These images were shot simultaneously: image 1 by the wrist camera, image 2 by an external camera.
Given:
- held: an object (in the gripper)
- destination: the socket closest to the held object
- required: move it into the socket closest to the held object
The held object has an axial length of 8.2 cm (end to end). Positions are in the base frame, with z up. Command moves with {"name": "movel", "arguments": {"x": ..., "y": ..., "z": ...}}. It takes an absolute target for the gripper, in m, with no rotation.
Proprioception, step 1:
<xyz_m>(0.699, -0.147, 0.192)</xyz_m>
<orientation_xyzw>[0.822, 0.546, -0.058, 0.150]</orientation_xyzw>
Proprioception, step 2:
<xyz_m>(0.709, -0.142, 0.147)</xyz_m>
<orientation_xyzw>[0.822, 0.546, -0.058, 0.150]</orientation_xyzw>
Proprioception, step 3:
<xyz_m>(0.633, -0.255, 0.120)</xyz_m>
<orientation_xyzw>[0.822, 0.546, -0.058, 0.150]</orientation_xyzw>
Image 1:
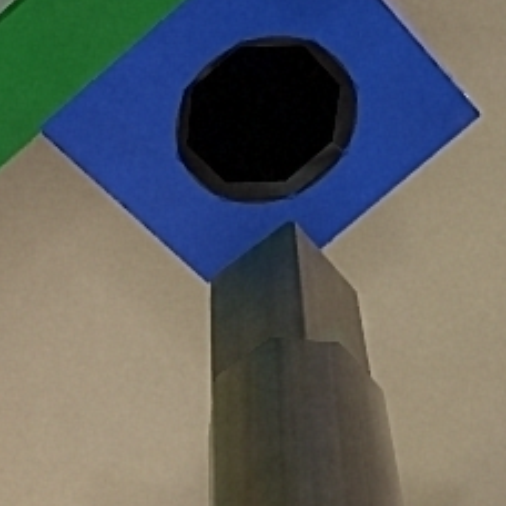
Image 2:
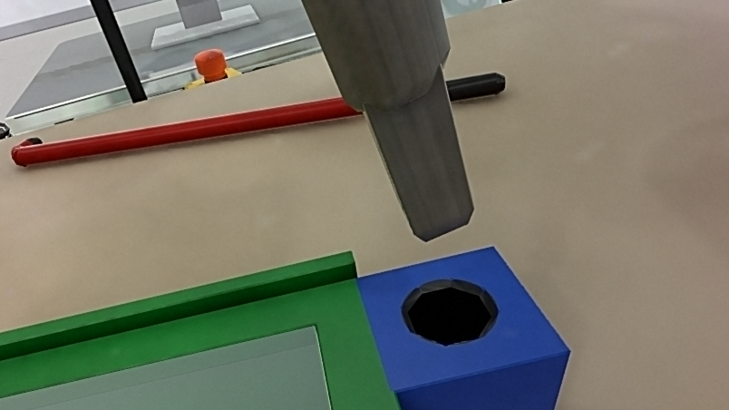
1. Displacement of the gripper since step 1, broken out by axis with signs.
(-0.066, -0.108, -0.072)
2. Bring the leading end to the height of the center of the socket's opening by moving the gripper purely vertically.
{"name": "movel", "arguments": {"x": 0.633, "y": -0.255, "z": 0.098}}
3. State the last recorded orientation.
[0.822, 0.546, -0.058, 0.150]
